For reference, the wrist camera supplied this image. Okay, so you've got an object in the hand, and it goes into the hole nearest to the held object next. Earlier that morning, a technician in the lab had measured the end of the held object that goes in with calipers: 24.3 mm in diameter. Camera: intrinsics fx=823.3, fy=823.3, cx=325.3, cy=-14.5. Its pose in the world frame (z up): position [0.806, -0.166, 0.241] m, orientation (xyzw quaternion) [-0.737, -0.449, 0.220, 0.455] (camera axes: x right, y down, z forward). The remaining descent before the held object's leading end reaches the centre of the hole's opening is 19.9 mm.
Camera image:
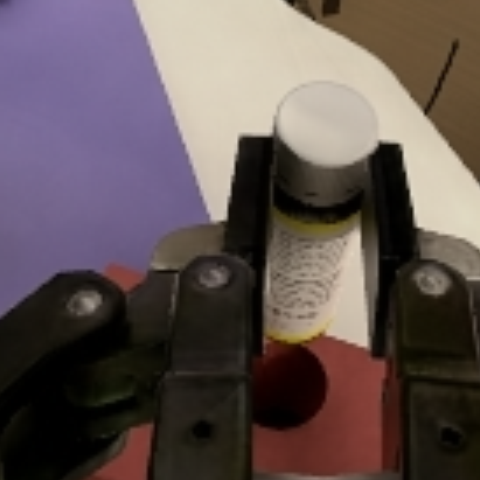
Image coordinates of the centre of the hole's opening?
(279, 382)
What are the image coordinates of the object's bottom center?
(290, 301)
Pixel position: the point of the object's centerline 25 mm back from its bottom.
(299, 255)
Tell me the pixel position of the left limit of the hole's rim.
(231, 378)
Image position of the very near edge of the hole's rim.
(275, 429)
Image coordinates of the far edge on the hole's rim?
(283, 340)
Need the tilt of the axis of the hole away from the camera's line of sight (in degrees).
35
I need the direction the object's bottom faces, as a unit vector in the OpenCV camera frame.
[-0.12, 0.72, 0.69]
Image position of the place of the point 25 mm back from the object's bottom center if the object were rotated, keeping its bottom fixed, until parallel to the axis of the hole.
(296, 233)
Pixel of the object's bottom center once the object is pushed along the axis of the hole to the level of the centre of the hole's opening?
(285, 351)
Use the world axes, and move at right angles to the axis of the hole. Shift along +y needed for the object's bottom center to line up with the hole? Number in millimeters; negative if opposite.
-6
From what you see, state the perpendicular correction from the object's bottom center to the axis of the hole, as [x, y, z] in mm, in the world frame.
[7.7, -5.8, 0.0]
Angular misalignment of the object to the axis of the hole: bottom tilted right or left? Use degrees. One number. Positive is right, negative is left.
-3
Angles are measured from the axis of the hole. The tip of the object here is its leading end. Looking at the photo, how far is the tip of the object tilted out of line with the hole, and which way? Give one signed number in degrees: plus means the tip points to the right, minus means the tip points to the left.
-3°
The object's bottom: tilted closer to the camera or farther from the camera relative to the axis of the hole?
farther
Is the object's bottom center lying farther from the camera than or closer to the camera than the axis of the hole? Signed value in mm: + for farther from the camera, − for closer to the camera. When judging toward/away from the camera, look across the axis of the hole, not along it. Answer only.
+10
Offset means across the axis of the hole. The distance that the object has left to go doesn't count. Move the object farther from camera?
No
